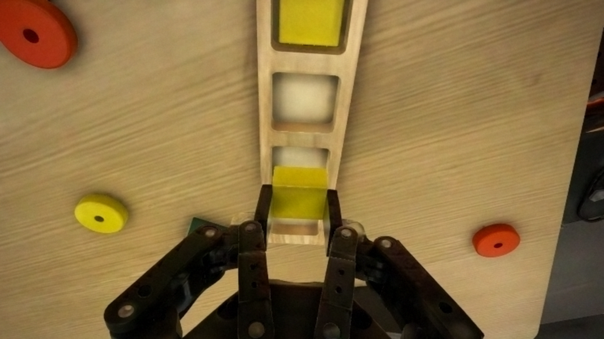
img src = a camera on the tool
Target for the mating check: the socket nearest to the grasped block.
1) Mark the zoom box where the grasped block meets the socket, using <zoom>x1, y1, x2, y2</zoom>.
<zoom>250, 80, 390, 220</zoom>
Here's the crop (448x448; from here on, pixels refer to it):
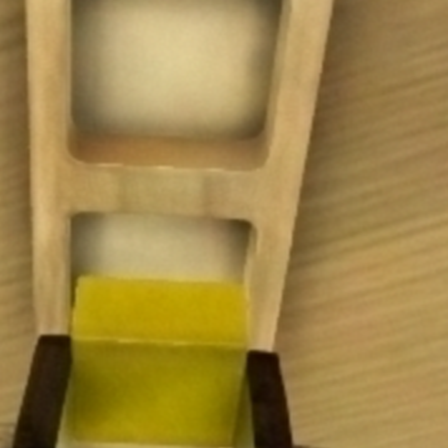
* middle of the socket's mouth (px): (158, 289)
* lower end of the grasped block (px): (158, 332)
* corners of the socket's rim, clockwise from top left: (66, 211), (260, 220), (239, 359), (65, 351)
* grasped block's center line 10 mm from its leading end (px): (157, 371)
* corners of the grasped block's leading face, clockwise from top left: (77, 273), (246, 281), (231, 386), (79, 378)
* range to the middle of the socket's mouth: 23.1 cm
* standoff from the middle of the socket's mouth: 19 mm
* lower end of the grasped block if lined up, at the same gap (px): (158, 351)
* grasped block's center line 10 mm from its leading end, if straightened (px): (158, 368)
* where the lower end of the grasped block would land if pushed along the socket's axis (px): (158, 270)
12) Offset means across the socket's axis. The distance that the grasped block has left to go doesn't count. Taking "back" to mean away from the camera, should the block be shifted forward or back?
back
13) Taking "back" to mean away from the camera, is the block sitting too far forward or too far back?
too far forward
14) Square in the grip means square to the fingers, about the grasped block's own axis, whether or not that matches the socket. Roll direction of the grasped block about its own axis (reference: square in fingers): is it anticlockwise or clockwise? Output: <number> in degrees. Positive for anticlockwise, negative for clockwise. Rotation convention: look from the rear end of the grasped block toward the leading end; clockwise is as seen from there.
0.9
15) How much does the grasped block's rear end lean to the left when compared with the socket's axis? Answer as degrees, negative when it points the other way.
1.7
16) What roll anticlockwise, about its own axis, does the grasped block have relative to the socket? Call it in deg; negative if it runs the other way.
1.0
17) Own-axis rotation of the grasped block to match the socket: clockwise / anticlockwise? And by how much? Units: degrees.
clockwise, 1.0 deg
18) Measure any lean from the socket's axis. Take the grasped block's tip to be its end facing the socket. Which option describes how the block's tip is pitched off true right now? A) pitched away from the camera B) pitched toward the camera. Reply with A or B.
B
